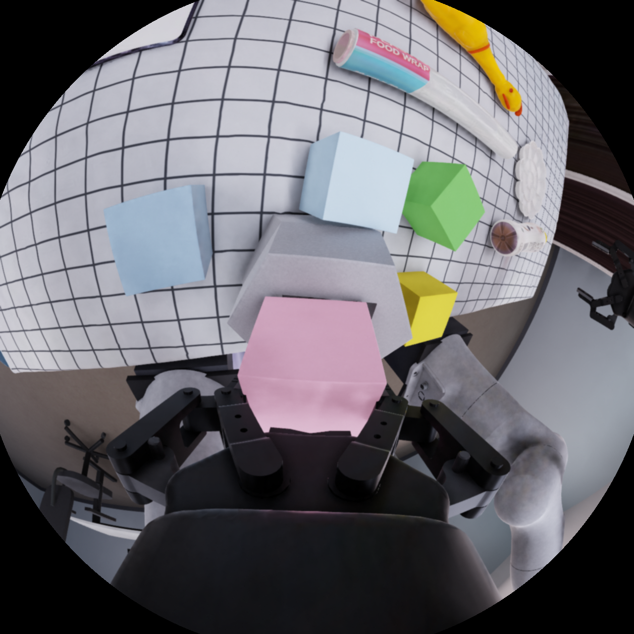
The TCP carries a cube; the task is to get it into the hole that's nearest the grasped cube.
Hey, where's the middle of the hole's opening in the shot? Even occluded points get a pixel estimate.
(322, 332)

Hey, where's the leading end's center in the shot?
(313, 337)

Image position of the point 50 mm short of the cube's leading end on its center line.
(310, 391)

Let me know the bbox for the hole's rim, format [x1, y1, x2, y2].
[275, 294, 377, 360]

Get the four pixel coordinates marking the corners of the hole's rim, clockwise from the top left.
(275, 294), (377, 303), (356, 360), (279, 354)

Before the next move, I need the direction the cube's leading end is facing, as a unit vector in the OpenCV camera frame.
[0.02, -0.60, 0.80]

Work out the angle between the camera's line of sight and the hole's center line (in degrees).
50 degrees

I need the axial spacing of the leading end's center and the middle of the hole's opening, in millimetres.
10.0 mm

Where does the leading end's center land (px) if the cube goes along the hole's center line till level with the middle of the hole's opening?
(314, 327)

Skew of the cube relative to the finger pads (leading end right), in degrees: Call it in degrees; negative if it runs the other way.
0

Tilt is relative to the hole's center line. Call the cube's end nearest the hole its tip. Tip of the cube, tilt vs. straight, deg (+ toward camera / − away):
-9°

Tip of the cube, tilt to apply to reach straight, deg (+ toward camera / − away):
9°

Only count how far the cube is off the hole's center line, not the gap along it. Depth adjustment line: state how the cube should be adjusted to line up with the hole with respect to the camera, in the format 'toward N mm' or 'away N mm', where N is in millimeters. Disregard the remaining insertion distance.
away 5.2 mm

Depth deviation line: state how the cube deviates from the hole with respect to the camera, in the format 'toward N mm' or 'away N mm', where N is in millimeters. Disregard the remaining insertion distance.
toward 5.2 mm

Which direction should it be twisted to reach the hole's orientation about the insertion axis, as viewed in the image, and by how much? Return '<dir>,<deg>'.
clockwise,2

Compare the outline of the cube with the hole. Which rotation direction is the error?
Counterclockwise

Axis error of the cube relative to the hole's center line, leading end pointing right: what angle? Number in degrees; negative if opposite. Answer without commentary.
-1

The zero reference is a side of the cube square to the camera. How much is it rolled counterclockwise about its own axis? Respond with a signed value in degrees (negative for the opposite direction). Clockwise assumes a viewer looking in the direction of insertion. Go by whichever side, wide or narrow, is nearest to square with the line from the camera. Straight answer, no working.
-1
